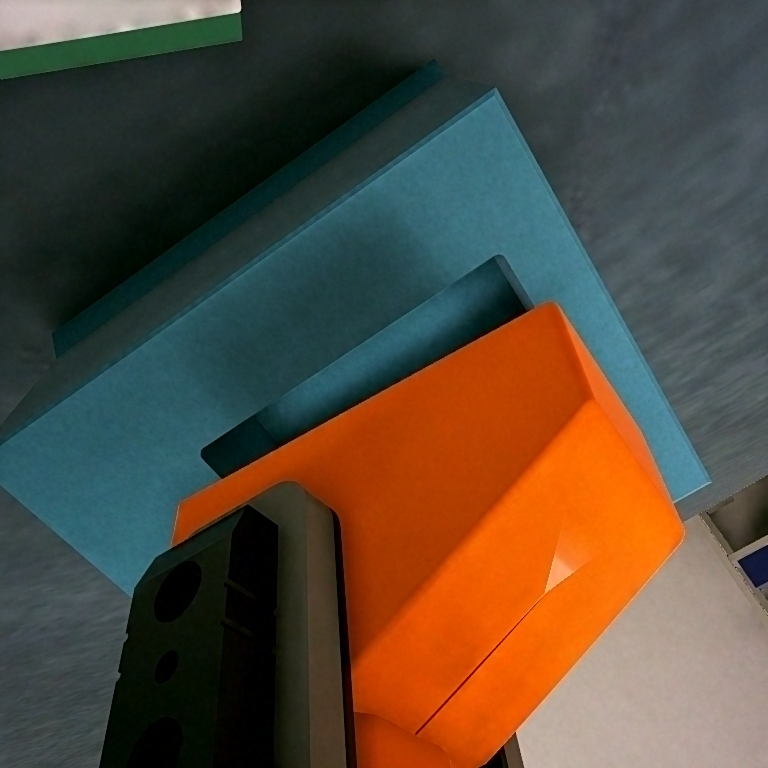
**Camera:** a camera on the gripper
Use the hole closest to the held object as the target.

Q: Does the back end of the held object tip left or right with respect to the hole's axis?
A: Left
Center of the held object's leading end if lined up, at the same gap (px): [408, 503]
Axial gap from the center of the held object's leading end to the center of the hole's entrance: 25.3 mm
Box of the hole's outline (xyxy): [196, 251, 587, 564]
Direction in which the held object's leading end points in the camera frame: [-0.06, -0.68, 0.73]
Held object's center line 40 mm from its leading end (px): [432, 754]
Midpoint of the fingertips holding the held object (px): [346, 626]
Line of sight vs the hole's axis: 30°
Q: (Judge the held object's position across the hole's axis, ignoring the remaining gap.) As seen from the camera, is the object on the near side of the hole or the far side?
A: near
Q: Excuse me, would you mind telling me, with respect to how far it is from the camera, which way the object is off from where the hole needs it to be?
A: Too near the camera
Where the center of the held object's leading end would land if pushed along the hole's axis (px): [389, 393]
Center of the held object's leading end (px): [404, 469]
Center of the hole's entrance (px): [392, 422]
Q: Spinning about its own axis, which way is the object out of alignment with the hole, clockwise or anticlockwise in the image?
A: It's out anticlockwise.
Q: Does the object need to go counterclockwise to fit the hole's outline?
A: No
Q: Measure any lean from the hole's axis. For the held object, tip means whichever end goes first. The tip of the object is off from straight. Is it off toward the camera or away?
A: toward
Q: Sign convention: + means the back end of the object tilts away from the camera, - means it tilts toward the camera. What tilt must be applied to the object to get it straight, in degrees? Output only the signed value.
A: -16
